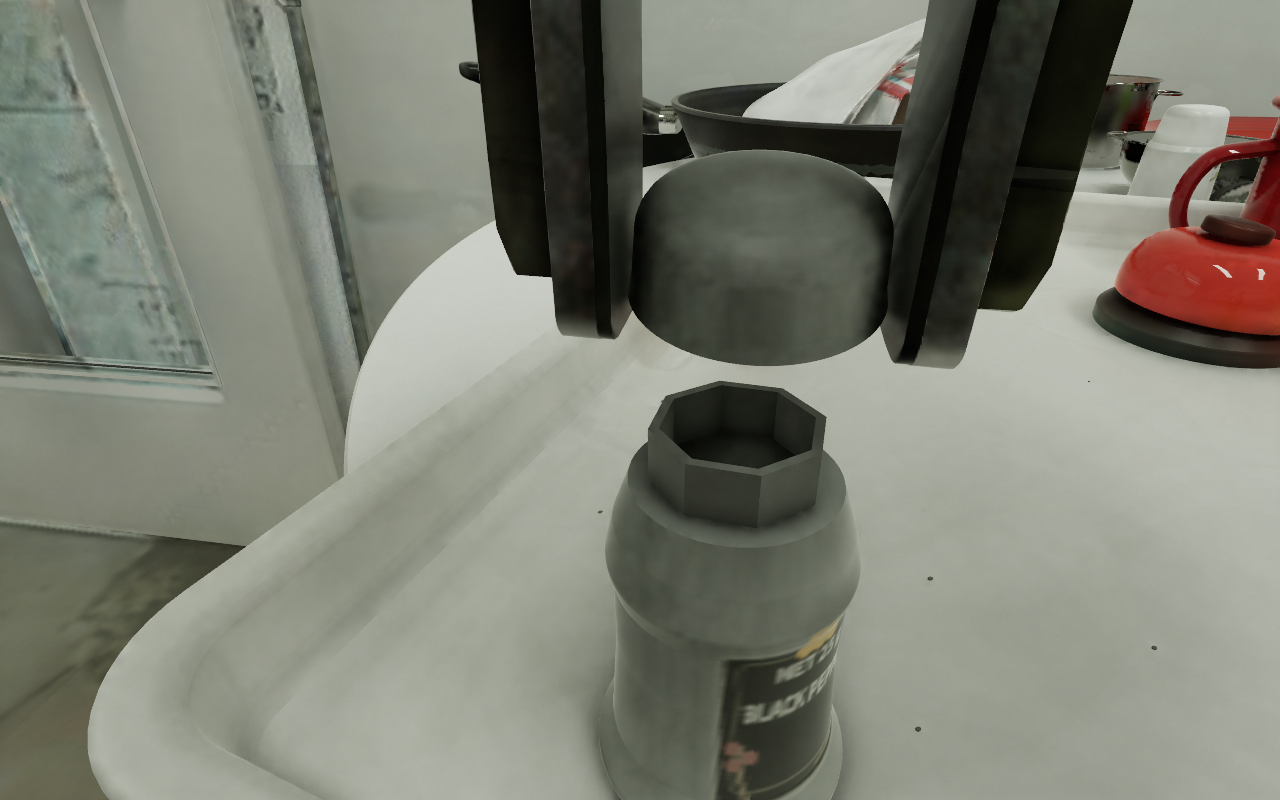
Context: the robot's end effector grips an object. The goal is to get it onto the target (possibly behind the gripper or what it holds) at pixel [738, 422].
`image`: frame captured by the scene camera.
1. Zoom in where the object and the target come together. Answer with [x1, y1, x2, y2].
[530, 50, 1010, 530]
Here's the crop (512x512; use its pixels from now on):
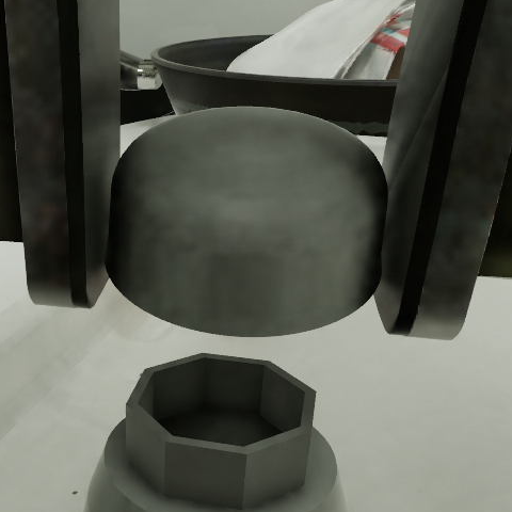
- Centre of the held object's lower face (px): (240,252)
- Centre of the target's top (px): (222,397)
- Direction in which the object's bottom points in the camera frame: [0.03, 0.75, 0.66]
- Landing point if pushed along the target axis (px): (229,404)
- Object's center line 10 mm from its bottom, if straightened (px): (246,163)
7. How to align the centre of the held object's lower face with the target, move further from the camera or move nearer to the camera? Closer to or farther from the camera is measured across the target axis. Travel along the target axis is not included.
Further
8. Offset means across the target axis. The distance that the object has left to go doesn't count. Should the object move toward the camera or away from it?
away
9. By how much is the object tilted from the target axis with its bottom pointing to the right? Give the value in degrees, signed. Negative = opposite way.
-0.9
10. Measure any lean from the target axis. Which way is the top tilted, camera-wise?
Toward the camera.
